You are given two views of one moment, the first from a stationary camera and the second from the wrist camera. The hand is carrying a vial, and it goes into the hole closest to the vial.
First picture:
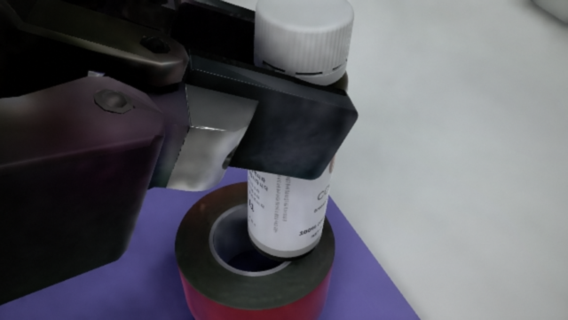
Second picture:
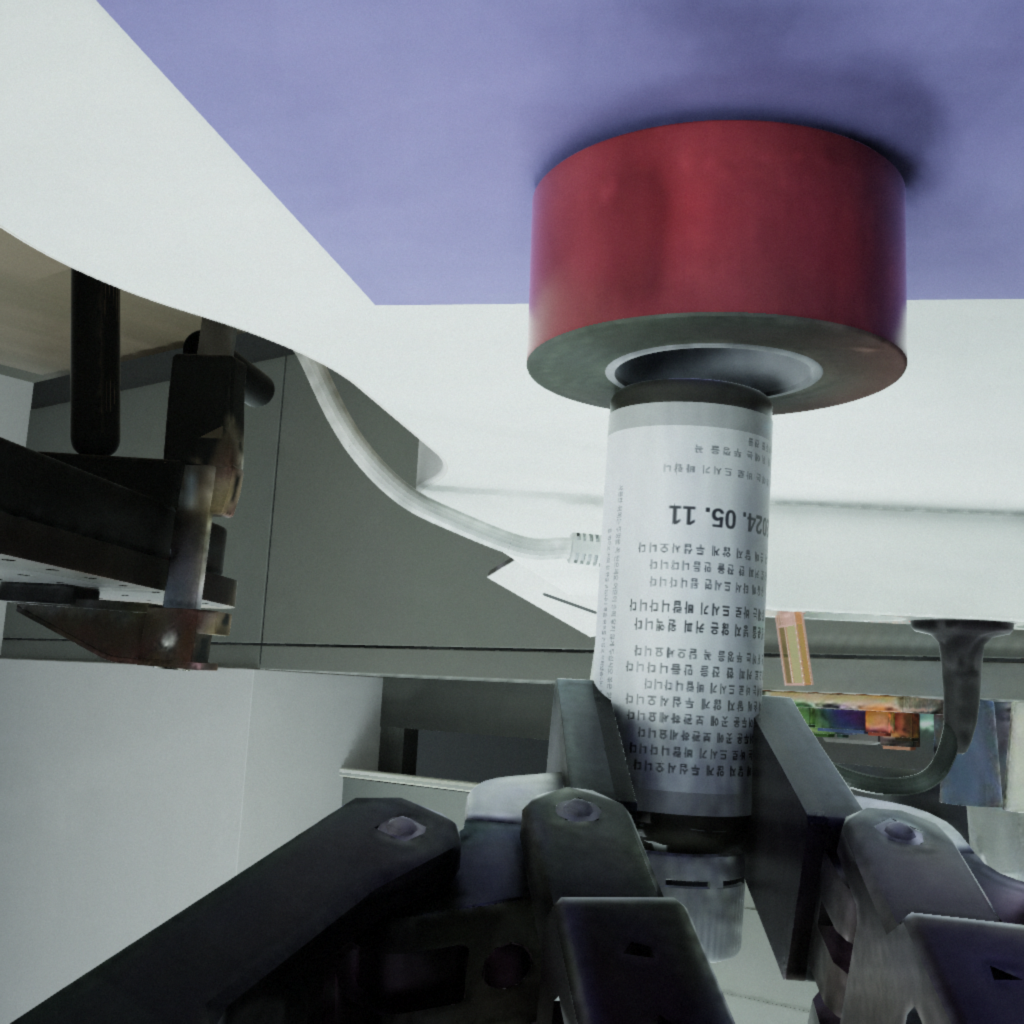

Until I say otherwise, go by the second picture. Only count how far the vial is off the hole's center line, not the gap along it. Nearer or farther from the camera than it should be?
farther
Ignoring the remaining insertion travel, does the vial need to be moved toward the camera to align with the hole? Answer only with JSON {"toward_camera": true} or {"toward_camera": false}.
{"toward_camera": true}
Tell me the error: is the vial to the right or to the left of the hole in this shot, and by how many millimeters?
To the left, 2.9 millimeters
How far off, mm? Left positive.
2.9 mm
